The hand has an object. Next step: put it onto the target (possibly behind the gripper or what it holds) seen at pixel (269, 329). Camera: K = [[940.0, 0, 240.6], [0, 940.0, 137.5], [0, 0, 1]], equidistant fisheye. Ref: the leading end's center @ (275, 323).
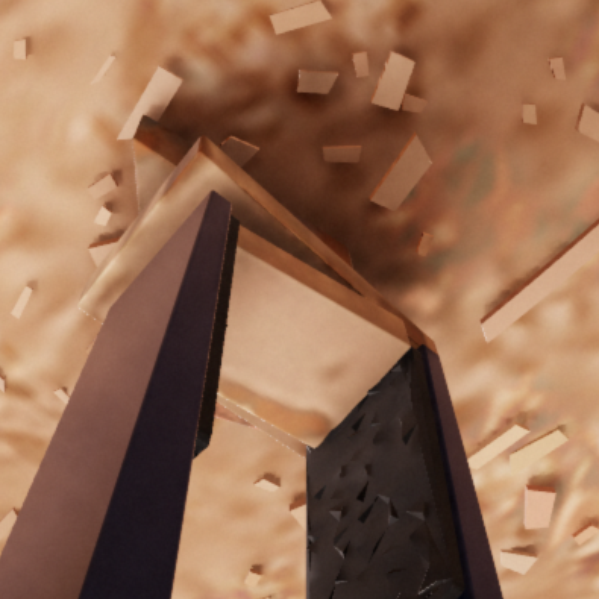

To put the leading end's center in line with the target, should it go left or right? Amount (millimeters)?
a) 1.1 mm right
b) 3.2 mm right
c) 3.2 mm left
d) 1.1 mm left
d
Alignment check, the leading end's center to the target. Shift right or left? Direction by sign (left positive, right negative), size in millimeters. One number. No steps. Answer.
1.1
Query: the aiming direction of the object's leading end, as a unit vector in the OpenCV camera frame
[0.01, -0.30, 0.95]
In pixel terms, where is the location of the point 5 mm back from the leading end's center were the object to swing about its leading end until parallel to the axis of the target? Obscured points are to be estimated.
(276, 339)
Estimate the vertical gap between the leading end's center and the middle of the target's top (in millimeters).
2.9 mm
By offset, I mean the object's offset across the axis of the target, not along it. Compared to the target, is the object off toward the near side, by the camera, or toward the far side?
Toward the near side, 2.6 mm.
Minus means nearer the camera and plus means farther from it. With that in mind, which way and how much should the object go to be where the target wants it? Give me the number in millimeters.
+2.6 mm
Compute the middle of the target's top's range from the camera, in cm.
15.2 cm
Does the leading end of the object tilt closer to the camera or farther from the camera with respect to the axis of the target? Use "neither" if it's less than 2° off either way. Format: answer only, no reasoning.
neither
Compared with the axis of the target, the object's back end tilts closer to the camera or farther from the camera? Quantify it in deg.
0°
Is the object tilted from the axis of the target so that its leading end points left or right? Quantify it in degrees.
0°
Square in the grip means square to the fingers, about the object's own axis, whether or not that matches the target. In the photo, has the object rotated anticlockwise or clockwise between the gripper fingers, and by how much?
It has rotated 4° anticlockwise between the fingers.
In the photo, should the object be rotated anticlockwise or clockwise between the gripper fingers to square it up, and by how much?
It should be rotated 4° clockwise between the fingers.
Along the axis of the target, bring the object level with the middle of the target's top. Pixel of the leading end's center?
(275, 314)
